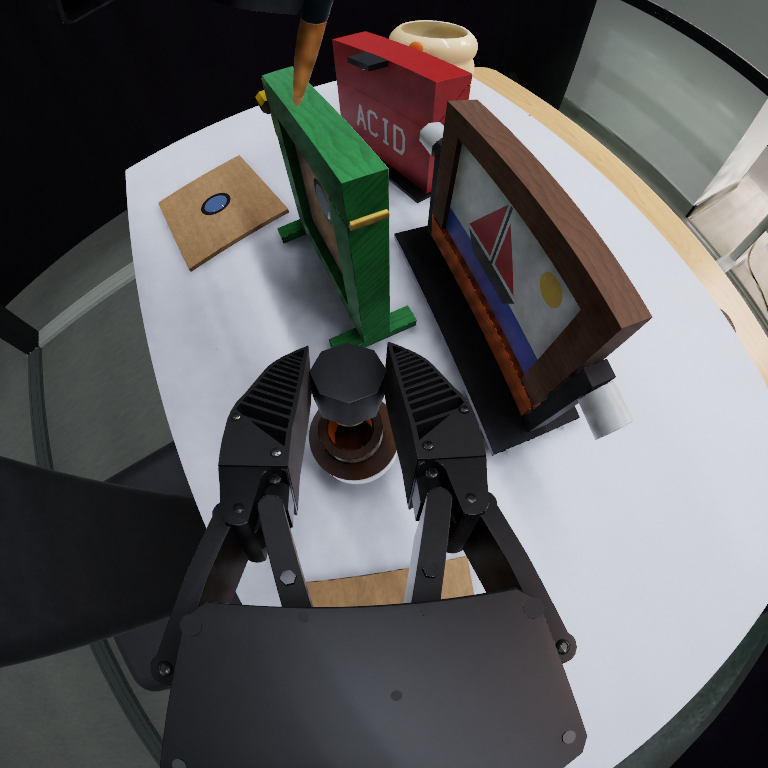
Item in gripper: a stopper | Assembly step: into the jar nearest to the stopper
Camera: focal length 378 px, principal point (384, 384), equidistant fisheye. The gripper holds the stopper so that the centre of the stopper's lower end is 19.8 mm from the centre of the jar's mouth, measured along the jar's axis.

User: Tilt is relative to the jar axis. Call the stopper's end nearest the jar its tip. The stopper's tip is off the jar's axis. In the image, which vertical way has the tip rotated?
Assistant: Down
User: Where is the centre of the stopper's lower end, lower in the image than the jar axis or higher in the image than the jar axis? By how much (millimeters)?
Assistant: higher, 4 mm
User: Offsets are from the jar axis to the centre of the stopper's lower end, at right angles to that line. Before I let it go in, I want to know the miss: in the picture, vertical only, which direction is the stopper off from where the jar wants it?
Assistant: Up
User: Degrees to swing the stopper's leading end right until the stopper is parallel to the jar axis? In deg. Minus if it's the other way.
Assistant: 4
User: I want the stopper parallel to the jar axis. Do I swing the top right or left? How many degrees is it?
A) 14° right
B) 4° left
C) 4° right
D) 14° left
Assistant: B
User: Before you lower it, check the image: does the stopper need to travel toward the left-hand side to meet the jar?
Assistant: Yes
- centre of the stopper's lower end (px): (349, 409)
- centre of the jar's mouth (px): (349, 427)
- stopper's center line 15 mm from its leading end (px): (348, 390)
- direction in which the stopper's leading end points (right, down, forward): [-0.06, 0.60, 0.80]
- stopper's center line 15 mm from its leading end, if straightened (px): (345, 399)
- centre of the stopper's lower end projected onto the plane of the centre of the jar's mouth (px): (353, 419)
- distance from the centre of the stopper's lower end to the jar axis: 4 mm
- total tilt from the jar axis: 18°
